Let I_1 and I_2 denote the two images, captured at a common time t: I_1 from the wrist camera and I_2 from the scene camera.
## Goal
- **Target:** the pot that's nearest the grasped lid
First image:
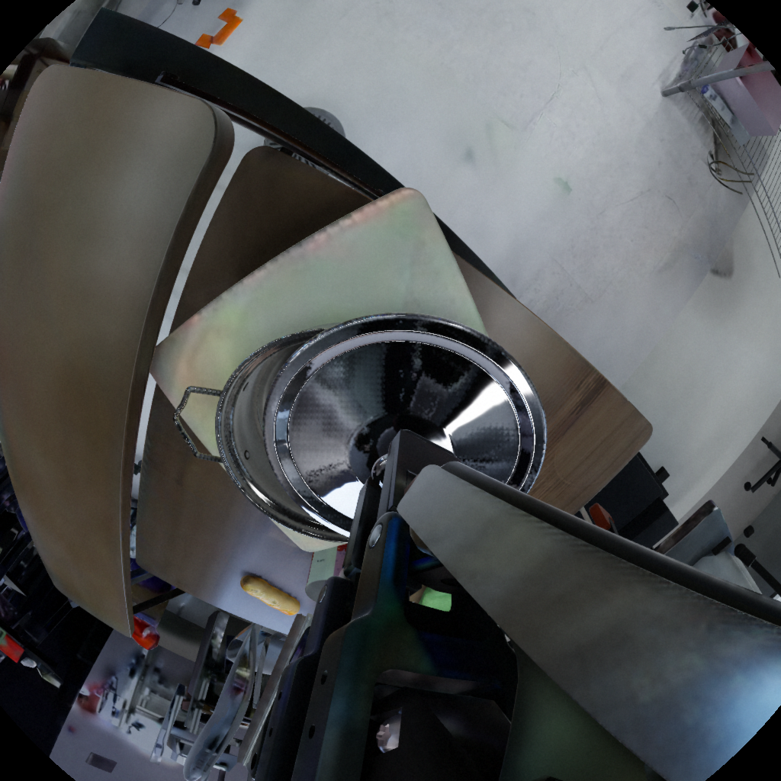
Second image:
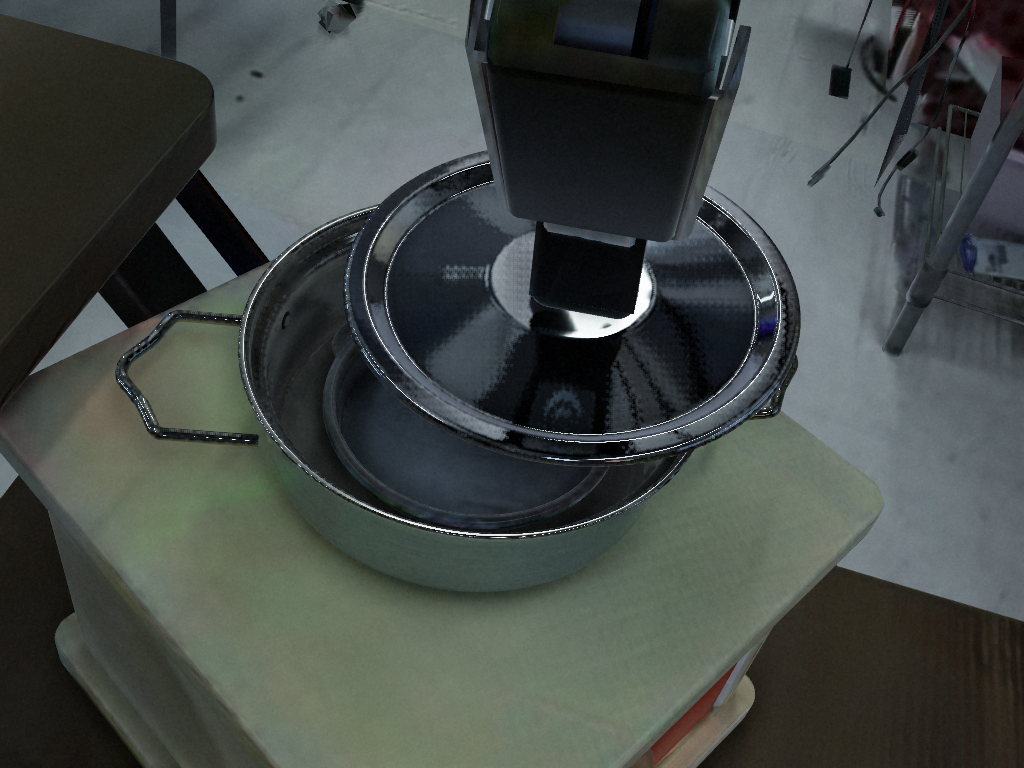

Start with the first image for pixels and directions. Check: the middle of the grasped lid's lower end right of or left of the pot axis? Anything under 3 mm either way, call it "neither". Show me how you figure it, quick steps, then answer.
Leading end at [402, 454], pot at [340, 460]
Gap along the axis ≈ 5.1 mm
Pushed straight on, it lands at [401, 445]
Its miss has a component of 59.7 px right
Scale that way ≈ 2.78 px/mm
Offset = 59.7 / 2.78 = 21.5 mm
Answer: Right
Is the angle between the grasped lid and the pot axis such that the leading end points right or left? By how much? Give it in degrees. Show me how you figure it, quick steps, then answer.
Leading end at [402, 454]
10 mm back along its center line: [400, 473]
If it were straight, that would be at [402, 473]
The difference has a component of 2.6 px left
At about 3.13 px/mm, that's 2.6 / 3.13 = 0.8 mm
Its back end leans asin(0.8 / 10) = 5° that way, so its leading end points right
Answer: Right, 5°
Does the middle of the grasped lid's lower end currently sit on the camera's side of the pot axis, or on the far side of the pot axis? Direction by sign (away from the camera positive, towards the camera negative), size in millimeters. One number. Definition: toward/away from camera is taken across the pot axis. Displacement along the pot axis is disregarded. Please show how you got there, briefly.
The first image: leading end at [402, 454], pot at [340, 460]
The second image: leading end at [571, 292], pot at [480, 343]
Let g be the gap along the axis, d the offset away from the first image's camera, and s the offset to the right in the first image
s ≈ 21.5 mm
In the first image it looks -6.0 mm out along the axis: 0.64 g + 0.76 d - 0.1 s = -6.0
In the second image it looks 14.4 mm out along the axis: 0.71 g - 0.67 d + 0.21 s = 14.4
Solving: g = 5.1 mm, d = -9.4 mm
Answer: -9.4
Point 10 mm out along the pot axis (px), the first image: [337, 478]
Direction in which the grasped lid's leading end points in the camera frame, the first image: [0.09, -0.45, 0.89]
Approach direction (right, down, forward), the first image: [0.01, -0.45, 0.89]
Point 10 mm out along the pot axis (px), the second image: [486, 309]
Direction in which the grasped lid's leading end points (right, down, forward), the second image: [-0.06, 0.67, 0.74]
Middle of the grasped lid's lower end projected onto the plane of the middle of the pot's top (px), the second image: [567, 309]
